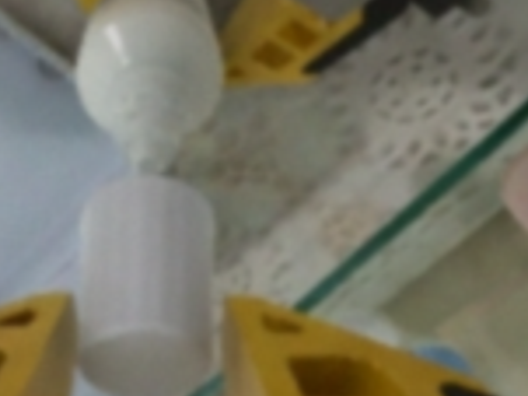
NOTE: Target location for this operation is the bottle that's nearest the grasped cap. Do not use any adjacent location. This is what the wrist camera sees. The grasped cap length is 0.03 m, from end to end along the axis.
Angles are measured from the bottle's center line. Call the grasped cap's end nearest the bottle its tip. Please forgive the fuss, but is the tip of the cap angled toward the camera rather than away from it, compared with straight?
Yes

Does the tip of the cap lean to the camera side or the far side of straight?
It leans to the camera side, by 9°.

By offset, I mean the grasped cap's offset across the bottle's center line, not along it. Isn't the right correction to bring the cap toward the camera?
No

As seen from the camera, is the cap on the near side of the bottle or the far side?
near
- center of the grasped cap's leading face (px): (147,222)
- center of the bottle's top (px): (148,166)
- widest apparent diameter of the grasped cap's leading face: 132 px
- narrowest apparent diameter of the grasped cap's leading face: 93 px
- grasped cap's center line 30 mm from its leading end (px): (144,369)
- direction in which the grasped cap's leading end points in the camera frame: [0.02, -0.62, 0.78]
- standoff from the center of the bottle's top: 23.3 mm
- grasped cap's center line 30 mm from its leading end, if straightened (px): (143,349)
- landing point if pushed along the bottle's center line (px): (149,159)
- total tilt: 9 deg
